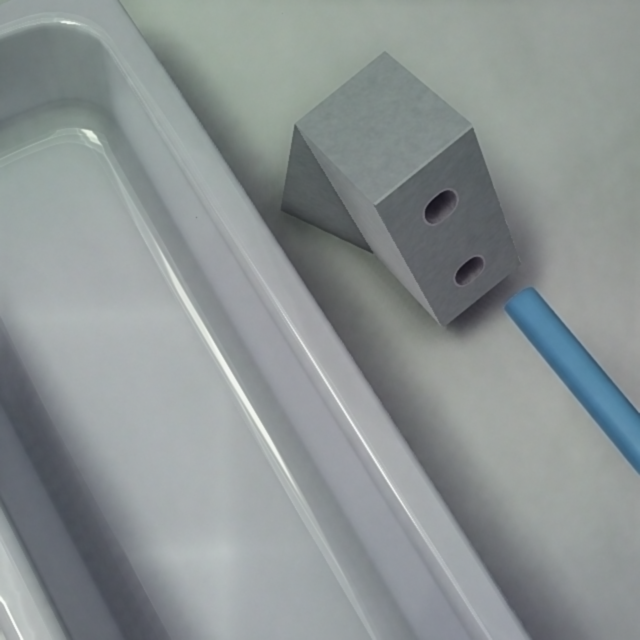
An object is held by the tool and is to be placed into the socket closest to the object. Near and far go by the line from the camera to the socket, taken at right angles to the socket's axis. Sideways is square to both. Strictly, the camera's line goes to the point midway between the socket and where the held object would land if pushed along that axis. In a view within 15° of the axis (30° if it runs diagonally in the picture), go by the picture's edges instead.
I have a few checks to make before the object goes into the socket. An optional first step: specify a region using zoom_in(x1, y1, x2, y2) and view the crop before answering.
zoom_in(300, 130, 640, 470)
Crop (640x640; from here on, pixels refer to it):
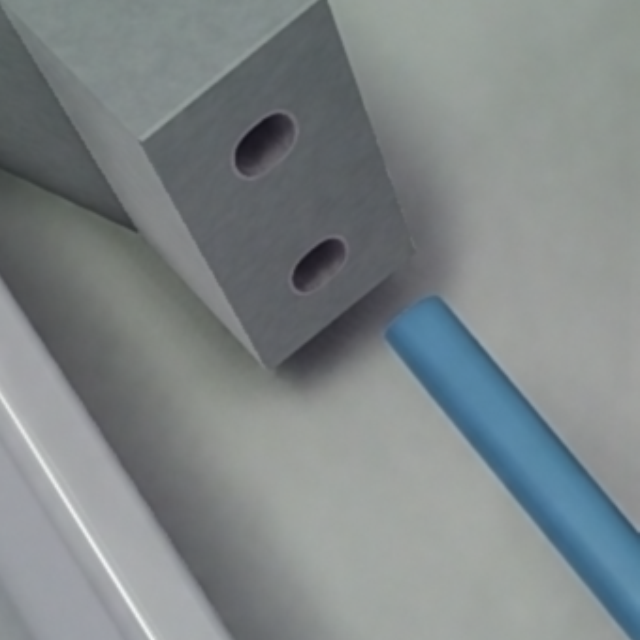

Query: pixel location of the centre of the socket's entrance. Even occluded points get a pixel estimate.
(264, 145)

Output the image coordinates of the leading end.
(411, 317)

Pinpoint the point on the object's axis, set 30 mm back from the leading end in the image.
(586, 529)

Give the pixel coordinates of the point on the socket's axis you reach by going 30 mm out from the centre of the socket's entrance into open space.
(420, 294)

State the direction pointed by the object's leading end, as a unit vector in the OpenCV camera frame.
[-0.47, -0.71, 0.52]

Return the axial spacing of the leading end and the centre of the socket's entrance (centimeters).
3.56 cm

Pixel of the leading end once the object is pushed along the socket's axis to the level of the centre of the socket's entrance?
(222, 133)

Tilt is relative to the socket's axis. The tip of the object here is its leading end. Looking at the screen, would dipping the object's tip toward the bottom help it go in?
Yes

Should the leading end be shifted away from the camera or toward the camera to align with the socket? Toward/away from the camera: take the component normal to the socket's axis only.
Away

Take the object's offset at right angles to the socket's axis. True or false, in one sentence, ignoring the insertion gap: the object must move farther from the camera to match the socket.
True, it must move farther from the camera.

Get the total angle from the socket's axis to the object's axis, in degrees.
6 degrees
